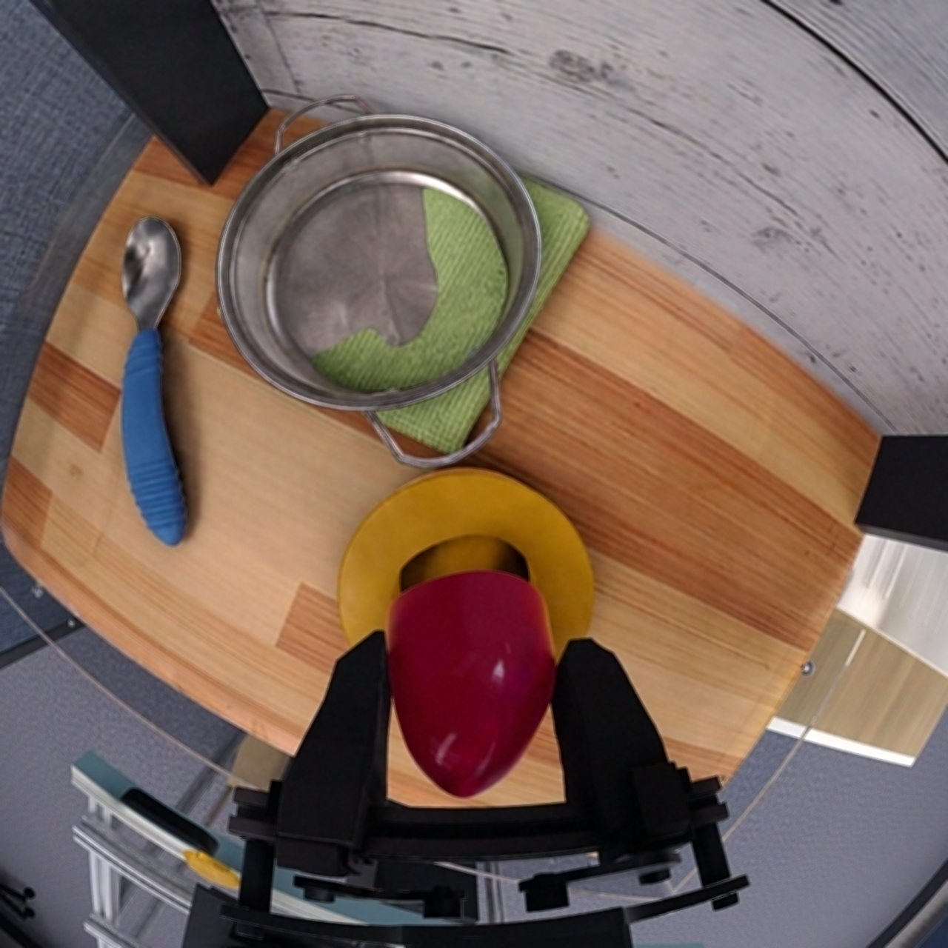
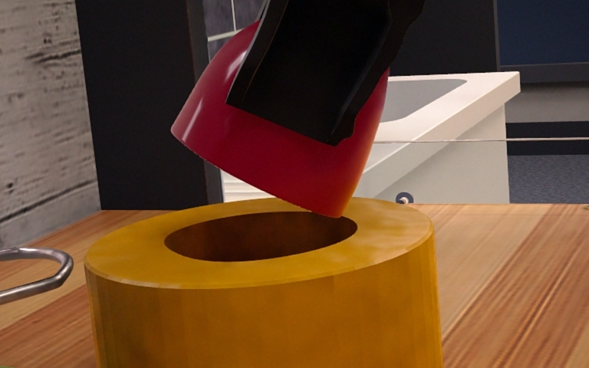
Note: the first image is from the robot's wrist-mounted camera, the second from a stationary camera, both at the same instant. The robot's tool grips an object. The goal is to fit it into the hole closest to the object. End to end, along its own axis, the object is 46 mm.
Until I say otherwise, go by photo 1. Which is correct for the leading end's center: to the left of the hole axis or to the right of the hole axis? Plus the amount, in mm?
0 mm
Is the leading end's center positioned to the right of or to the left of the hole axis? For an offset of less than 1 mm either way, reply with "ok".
ok
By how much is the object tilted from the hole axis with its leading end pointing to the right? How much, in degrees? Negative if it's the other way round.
0
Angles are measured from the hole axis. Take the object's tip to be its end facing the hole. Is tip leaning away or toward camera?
toward
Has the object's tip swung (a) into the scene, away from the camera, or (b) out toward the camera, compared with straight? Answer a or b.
b
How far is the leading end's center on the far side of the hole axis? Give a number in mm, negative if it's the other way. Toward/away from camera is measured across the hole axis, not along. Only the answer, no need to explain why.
0
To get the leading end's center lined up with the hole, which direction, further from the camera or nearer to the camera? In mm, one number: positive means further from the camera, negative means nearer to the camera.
0
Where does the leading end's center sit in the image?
(468, 622)
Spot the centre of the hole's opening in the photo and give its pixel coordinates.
(466, 604)
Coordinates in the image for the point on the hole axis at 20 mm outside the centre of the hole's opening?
(467, 629)
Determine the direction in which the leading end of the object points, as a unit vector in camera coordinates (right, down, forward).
[-0.05, -0.57, 0.82]
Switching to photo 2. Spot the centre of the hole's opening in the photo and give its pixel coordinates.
(258, 234)
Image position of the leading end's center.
(253, 173)
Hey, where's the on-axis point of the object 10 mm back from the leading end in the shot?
(274, 132)
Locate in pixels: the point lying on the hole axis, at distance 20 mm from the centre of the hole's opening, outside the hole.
(249, 145)
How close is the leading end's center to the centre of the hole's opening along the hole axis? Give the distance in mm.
14 mm
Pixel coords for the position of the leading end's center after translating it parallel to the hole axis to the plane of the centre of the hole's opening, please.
(259, 234)
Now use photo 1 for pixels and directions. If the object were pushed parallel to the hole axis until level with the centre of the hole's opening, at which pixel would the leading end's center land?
(467, 605)
